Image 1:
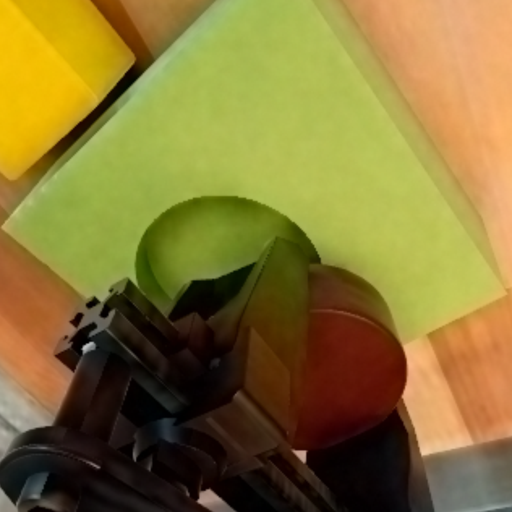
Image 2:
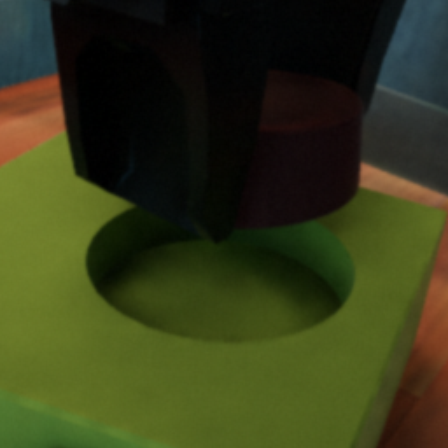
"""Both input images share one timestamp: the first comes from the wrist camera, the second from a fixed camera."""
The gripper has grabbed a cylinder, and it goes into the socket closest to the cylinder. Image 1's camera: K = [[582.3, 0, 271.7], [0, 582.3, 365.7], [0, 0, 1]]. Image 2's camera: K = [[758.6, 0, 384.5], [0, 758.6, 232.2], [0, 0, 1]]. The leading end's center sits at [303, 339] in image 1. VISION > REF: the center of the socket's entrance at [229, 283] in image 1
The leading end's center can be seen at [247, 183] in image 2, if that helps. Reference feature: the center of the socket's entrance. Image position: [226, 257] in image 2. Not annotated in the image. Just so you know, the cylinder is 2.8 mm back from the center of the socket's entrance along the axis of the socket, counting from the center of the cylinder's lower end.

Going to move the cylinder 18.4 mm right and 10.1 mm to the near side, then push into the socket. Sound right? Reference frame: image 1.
No. That move goes the wrong way. Tilt the cylinder's back end 8 degrees left and 4 degrees to the far side, pivoting on its leading end. Move the cylinder 18.4 mm left and 10.1 mm to the near side. Then guide it straight in.
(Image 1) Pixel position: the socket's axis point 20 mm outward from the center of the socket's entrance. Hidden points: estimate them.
[214, 343]
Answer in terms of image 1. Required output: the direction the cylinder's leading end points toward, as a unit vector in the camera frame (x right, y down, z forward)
[-0.05, -0.65, 0.76]
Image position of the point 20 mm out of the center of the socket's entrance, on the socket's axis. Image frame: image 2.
[236, 145]
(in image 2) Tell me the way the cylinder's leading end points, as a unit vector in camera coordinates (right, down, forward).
[-0.06, 0.90, 0.43]
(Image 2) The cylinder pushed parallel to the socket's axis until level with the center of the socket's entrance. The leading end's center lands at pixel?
[246, 197]
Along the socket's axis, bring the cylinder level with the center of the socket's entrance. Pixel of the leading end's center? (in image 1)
[304, 331]
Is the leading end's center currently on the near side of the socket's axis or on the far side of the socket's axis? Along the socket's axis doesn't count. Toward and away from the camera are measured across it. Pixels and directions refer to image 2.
Far side
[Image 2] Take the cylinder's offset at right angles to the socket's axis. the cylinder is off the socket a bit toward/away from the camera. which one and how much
away, 20.8 mm
